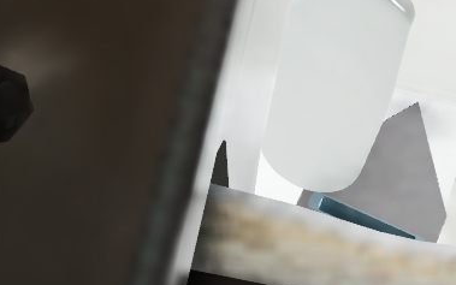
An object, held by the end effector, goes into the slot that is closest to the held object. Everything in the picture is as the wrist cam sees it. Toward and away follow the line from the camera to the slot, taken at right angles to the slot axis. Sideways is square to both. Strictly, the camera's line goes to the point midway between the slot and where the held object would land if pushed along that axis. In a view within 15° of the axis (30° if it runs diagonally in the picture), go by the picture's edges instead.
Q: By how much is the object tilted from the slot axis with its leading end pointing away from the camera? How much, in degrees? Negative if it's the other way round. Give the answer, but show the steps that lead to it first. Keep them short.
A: If it were straight, the object would be seen about 18° from end-on
It's seen about 19° from end-on
Its back end leans 19 - 18 = 1° further from the camera, so its leading end points nearer to the camera
So: -1
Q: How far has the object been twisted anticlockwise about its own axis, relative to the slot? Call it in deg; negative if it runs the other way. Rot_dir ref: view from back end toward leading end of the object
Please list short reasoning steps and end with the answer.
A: Across its leading end, its midline runs from (282, 178) to (316, 192)
Matched to the slot, that would run from (282, 177) to (315, 192)
So it's rolled about 2° anticlockwise
So: 2
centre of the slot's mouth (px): (366, 223)
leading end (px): (299, 185)
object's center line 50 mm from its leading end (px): (325, 102)
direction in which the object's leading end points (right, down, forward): [-0.18, 0.49, 0.85]
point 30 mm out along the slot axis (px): (386, 185)
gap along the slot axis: 18.5 mm
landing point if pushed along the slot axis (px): (292, 208)
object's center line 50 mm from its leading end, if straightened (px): (323, 104)
